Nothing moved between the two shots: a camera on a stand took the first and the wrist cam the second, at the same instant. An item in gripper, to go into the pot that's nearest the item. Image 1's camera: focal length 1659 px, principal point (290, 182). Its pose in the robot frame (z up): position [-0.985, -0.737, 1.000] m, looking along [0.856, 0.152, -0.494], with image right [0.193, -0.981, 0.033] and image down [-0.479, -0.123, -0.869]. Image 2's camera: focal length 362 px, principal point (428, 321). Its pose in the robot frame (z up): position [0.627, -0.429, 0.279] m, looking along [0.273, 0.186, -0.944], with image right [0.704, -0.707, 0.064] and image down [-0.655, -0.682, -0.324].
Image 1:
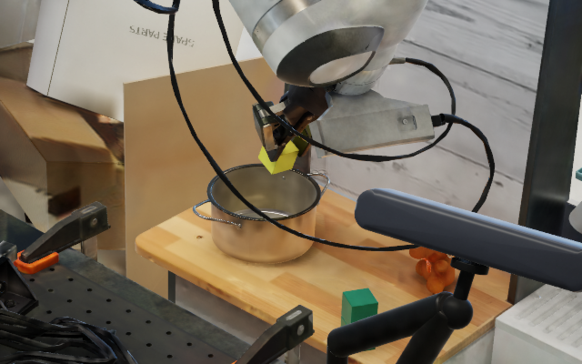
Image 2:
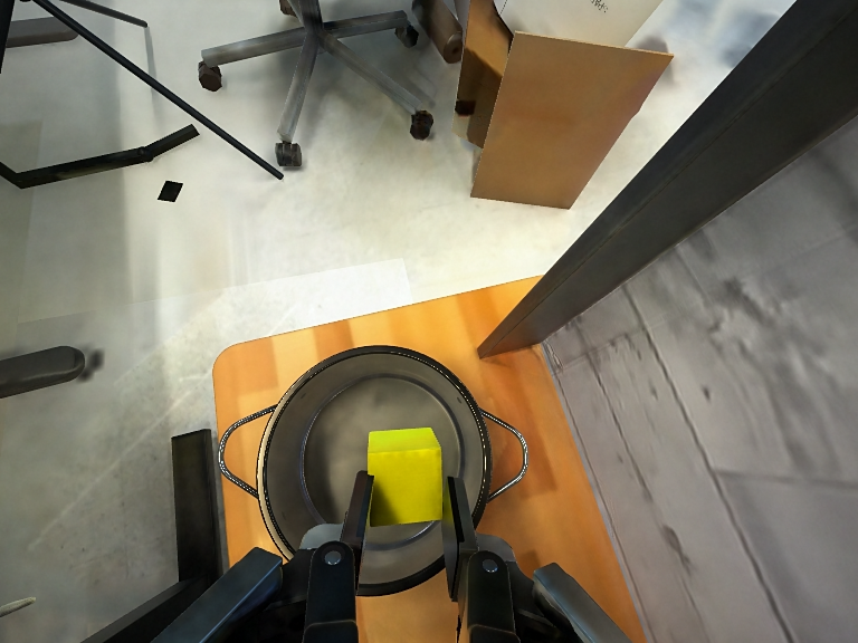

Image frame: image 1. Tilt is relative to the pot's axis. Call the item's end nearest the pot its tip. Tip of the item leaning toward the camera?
No
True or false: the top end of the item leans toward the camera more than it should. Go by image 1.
True
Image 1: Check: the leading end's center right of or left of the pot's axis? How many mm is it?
Right, 11.3 mm
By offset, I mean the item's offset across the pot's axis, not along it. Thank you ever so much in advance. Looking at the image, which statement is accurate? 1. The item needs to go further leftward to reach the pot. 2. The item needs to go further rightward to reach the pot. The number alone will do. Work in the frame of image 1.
1
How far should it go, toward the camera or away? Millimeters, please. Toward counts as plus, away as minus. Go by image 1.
+7.8 mm
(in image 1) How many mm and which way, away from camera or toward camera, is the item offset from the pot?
7.8 mm away from the camera.
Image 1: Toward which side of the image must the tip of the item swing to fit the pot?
Right
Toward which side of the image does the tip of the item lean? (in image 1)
Left
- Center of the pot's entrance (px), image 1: (264, 190)
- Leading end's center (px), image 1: (275, 163)
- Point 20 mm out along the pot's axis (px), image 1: (264, 175)
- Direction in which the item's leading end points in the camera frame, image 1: [-0.27, 0.70, 0.66]
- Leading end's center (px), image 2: (401, 459)
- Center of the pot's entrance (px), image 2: (376, 457)
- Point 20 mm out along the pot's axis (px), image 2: (374, 459)
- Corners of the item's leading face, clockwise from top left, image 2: (369, 431), (431, 427), (432, 486), (371, 492)
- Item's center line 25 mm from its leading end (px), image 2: (405, 482)
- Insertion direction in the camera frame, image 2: [-0.06, 0.32, 0.94]
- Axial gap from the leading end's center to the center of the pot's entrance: 31.5 mm
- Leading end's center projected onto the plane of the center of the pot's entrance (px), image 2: (401, 457)
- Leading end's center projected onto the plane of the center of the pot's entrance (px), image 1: (274, 187)
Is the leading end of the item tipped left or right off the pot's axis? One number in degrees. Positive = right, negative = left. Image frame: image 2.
-4.4
